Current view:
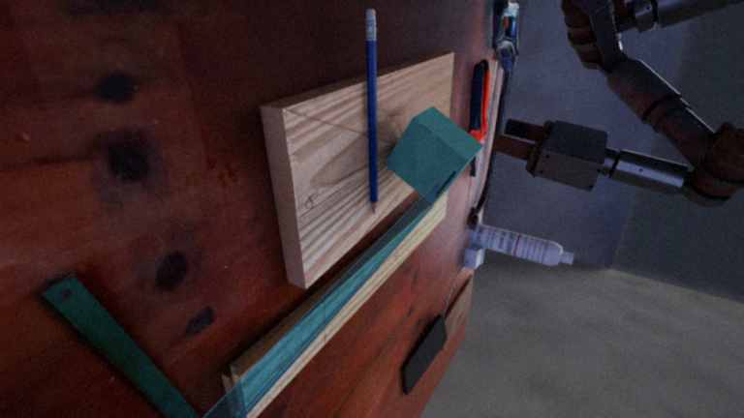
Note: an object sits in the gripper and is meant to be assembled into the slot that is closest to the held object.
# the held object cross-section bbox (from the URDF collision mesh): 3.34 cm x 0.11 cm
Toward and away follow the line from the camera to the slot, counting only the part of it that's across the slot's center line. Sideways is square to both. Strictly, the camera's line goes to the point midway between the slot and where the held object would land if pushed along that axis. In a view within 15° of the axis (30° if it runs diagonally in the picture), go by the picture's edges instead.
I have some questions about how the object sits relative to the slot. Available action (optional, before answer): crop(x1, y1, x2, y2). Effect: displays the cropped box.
crop(370, 160, 480, 270)
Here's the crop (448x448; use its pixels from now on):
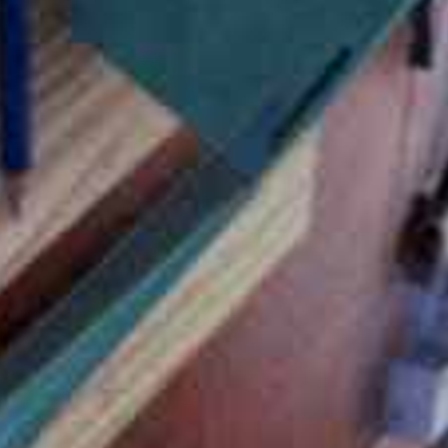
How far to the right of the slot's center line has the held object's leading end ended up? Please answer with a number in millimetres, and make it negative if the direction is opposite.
-0.4
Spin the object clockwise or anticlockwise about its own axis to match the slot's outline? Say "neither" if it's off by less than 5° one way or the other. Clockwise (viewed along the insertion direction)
Clockwise
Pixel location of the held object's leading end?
(274,131)
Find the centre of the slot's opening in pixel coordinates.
(304,102)
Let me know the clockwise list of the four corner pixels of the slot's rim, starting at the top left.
(345,45), (352,50), (267,156), (260,150)
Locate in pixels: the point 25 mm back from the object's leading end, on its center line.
(228,180)
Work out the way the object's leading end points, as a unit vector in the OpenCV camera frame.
[0.50, -0.43, 0.75]
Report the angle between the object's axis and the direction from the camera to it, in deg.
33
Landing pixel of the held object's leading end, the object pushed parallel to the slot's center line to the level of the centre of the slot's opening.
(298,107)
